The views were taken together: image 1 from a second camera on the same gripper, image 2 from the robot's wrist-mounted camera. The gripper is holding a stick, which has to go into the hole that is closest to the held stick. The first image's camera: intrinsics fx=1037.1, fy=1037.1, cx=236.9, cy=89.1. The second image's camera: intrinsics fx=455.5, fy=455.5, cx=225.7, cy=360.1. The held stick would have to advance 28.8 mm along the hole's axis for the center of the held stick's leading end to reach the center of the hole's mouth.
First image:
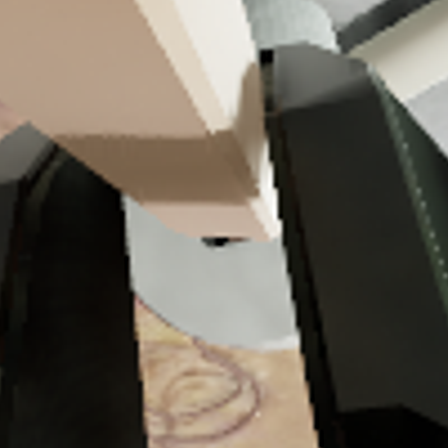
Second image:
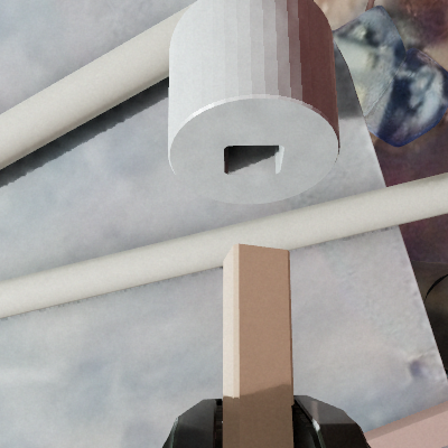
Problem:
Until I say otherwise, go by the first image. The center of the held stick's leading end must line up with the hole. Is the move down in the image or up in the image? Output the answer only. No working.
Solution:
up
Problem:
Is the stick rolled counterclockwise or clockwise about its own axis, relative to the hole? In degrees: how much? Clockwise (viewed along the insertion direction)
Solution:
clockwise, 16 degrees
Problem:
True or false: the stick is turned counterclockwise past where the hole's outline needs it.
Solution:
False
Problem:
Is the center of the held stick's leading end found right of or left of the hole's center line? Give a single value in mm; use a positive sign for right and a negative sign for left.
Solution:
1
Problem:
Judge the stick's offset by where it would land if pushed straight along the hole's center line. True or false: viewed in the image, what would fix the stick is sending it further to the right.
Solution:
False
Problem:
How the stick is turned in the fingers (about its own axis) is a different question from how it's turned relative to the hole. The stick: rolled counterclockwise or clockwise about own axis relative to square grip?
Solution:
clockwise
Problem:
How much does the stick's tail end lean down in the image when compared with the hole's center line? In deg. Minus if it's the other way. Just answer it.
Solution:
1
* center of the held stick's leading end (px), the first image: (228, 195)
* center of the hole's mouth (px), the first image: (243, 200)
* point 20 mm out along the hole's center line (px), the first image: (228, 177)
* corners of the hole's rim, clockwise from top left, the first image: (188, 173), (283, 152), (299, 229), (203, 249)
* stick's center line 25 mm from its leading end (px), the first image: (205, 160)
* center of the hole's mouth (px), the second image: (253, 160)
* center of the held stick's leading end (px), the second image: (255, 256)
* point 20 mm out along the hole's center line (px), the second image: (254, 230)
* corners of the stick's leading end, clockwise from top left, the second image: (234, 242), (291, 250), (274, 268), (222, 262)
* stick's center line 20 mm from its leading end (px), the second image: (256, 335)
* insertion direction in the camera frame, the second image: [-0.01, -0.98, 0.19]
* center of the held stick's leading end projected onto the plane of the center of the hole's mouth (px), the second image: (253, 150)
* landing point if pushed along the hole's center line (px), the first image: (250, 225)
